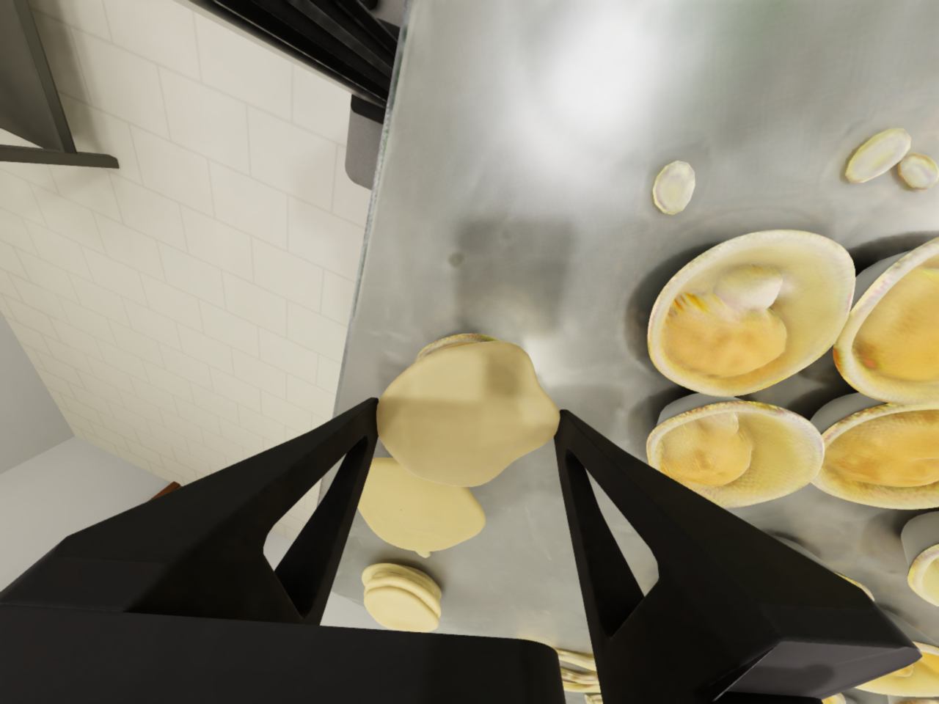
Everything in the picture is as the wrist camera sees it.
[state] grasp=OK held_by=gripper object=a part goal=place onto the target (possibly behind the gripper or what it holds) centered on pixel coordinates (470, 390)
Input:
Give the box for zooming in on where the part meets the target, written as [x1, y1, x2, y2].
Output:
[330, 220, 610, 500]
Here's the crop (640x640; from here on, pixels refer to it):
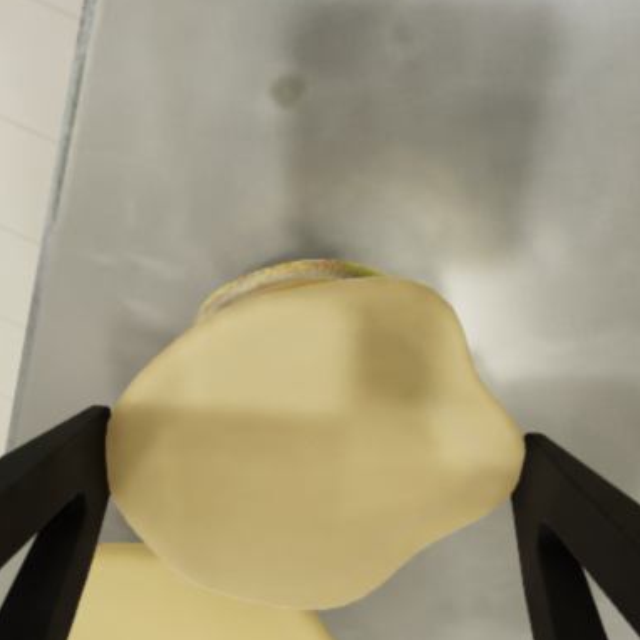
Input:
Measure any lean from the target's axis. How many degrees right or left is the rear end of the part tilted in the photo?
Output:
11° right.
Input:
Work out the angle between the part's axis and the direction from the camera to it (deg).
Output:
40°
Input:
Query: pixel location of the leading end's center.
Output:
(325, 432)
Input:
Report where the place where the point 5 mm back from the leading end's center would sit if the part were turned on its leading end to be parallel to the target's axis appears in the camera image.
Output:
(318, 451)
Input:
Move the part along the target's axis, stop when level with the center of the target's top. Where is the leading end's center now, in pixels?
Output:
(336, 400)
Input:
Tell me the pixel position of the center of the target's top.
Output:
(321, 389)
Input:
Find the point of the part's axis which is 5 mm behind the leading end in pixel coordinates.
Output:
(324, 452)
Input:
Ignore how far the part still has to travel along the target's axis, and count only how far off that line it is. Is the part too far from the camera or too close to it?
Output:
Too far from the camera, by 1 mm.
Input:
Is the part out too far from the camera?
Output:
Yes
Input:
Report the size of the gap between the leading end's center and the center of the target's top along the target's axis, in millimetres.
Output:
9 mm
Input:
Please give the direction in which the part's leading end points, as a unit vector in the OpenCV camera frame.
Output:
[0.03, -0.48, 0.87]
